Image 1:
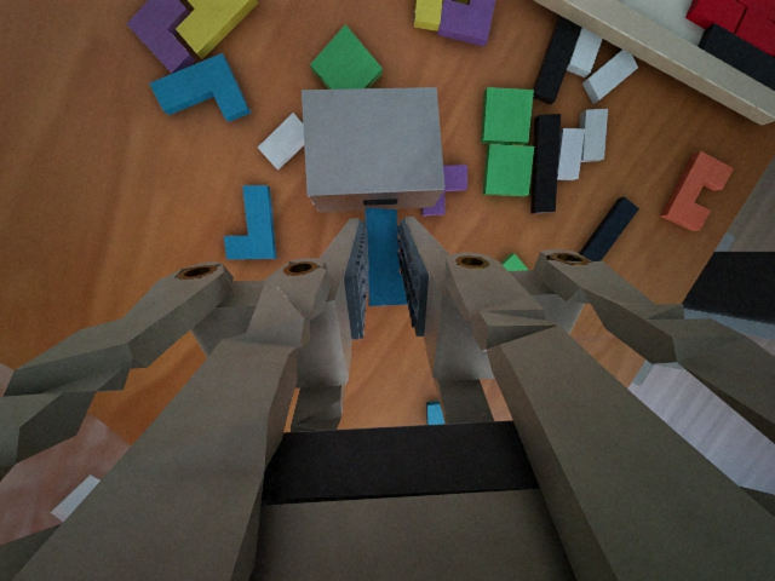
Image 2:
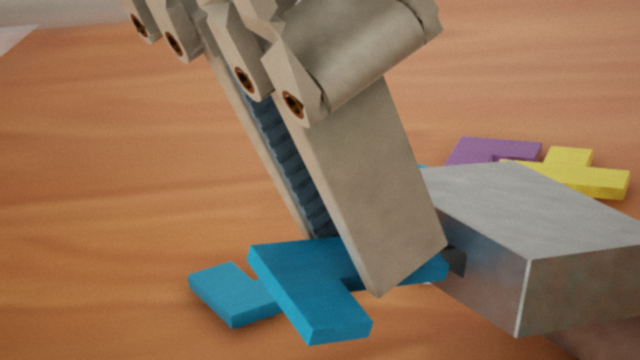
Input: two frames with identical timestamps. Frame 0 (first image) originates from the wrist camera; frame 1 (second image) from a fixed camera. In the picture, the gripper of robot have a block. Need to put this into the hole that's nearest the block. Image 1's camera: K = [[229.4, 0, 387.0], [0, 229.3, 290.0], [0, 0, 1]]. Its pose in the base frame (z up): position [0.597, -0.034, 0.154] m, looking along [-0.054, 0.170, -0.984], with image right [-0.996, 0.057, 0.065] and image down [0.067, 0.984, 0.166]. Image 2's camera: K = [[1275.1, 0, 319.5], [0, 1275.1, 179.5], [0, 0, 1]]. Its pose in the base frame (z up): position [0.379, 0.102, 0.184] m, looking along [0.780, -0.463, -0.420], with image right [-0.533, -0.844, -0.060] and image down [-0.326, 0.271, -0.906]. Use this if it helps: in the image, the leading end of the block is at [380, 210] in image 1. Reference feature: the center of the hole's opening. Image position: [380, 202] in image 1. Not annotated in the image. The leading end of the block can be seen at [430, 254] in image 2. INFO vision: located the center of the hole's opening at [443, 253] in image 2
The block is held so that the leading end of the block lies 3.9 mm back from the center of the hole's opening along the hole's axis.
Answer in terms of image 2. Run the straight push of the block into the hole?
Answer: No. Turn the block 13.9° counterclockwise, as seen from its back end. Then slide it straight in.
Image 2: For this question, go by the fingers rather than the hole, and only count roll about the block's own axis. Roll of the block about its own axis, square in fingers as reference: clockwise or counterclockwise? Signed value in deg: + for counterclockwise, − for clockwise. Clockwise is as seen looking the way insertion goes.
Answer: -15.5
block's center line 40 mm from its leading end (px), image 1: [384, 295]
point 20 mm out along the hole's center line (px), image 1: [383, 244]
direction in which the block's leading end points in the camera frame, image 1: [-0.04, -1.00, 0.05]
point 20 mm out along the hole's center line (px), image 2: [374, 262]
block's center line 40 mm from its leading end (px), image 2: [282, 270]
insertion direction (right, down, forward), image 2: [0.84, -0.07, 0.54]
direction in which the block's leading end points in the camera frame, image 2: [0.85, -0.06, 0.52]
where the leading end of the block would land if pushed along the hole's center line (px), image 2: [443, 252]
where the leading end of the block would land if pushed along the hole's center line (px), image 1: [380, 202]
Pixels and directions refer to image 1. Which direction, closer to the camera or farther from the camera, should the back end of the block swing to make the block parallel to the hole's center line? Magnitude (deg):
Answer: farther, 0.3°
